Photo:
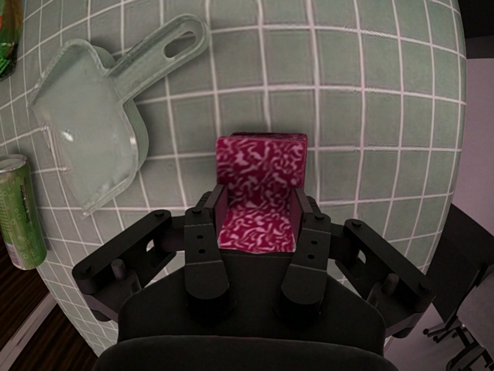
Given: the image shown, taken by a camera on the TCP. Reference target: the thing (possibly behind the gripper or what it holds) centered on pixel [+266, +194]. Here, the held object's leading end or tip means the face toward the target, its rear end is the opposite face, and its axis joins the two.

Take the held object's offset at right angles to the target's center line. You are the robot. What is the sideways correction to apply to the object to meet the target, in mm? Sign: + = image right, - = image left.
+5.5 mm
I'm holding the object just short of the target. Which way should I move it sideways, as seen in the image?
Right.
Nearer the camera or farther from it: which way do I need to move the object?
Farther from it.
